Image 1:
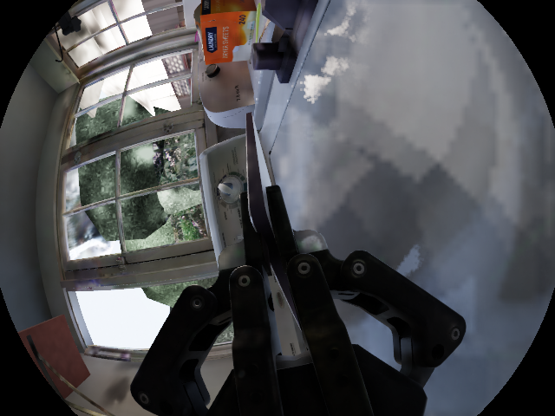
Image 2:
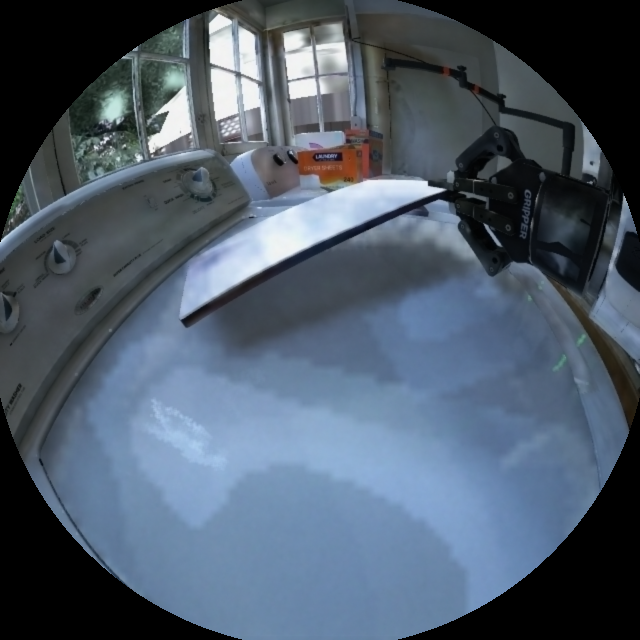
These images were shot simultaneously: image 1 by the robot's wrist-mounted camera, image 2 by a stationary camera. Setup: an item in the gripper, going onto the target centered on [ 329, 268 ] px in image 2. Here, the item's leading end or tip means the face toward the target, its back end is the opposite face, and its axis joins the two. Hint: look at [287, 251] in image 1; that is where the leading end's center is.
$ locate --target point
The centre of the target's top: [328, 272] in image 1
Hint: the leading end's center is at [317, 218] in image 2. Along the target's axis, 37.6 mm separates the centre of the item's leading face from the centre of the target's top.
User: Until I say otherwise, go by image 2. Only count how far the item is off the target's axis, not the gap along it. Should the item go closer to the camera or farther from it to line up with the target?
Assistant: Closer
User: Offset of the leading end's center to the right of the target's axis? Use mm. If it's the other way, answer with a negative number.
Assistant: -8.2
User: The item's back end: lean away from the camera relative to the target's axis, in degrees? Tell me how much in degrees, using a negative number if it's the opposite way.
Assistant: 1
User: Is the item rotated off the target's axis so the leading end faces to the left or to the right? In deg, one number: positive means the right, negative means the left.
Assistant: 13
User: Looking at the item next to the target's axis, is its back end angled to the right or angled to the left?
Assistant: left
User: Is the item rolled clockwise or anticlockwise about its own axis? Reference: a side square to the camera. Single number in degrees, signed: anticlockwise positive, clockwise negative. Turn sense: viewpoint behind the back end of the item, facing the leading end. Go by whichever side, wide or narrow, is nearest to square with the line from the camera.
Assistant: 24
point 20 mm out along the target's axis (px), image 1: [312, 277]
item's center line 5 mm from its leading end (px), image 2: [315, 214]
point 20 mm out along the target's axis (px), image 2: [328, 248]
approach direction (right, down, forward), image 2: [0.08, 0.75, 0.66]
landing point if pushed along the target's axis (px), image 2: [320, 252]
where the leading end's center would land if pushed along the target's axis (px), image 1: [317, 243]
